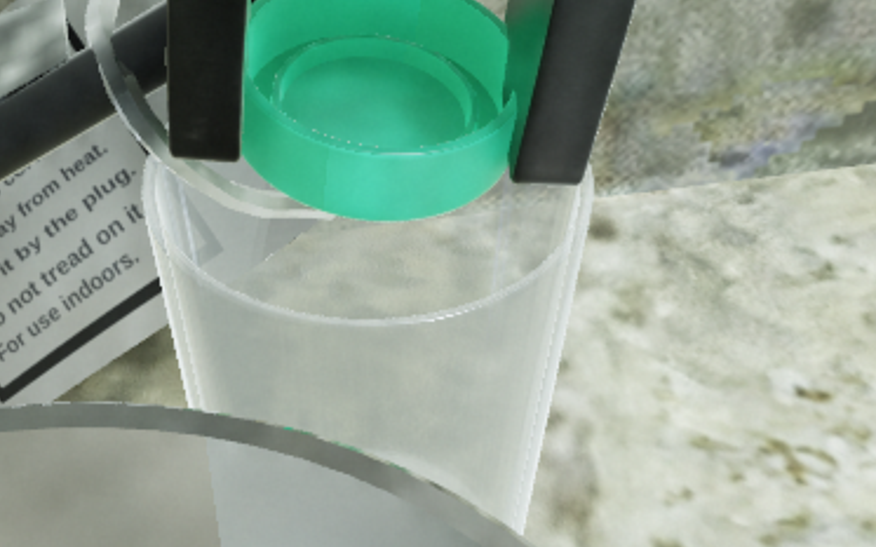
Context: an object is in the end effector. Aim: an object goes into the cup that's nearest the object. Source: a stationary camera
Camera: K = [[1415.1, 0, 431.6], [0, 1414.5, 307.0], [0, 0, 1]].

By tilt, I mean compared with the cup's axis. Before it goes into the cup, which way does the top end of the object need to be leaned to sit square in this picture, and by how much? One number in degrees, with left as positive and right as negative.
5.8°
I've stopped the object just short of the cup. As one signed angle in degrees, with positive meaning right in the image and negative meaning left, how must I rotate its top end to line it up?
-5.8°
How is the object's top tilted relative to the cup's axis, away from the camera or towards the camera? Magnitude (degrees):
Towards, 4.1 degrees
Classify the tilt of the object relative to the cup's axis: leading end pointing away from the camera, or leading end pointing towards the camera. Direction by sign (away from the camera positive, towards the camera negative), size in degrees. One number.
4.1
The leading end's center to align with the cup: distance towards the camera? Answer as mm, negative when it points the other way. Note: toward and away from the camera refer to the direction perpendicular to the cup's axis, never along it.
-10.8
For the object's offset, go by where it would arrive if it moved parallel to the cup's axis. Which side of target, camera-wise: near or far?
Near.
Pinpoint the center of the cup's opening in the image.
(369, 170)
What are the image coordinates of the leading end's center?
(372, 126)
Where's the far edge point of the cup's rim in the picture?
(368, 51)
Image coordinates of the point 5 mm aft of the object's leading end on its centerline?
(377, 89)
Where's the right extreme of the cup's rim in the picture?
(581, 169)
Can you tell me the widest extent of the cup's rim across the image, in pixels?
426 px
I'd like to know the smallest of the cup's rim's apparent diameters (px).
264 px
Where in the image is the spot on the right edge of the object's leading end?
(513, 137)
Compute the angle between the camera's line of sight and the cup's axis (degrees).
52.0 degrees
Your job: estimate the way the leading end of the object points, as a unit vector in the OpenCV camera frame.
[-0.13, 0.67, 0.73]
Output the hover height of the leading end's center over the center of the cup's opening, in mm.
14.3 mm
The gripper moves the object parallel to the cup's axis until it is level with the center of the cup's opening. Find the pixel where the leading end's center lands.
(373, 229)
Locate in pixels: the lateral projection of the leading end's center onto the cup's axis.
(368, 67)
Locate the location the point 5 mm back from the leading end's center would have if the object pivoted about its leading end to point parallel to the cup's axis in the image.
(372, 86)
